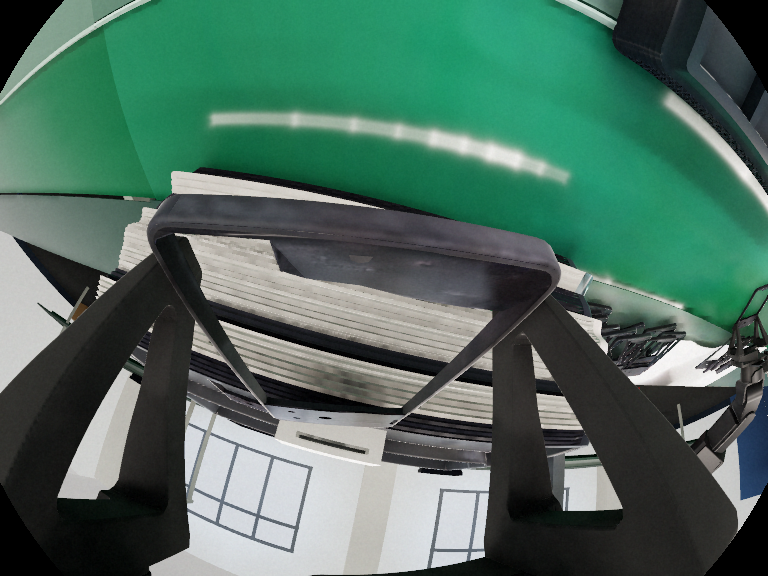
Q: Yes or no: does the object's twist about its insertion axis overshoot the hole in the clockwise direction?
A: No

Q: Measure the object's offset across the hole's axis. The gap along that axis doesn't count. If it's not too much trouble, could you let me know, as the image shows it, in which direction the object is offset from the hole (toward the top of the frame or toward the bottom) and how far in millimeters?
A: Toward the top of the frame, 4.5 mm

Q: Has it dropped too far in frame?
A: No

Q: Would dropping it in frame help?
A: Yes

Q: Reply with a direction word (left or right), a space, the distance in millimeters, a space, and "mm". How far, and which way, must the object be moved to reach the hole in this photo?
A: right 1.8 mm

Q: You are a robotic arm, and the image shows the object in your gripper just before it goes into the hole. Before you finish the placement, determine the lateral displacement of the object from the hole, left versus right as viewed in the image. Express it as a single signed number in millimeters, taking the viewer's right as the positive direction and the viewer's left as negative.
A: -1.8 mm
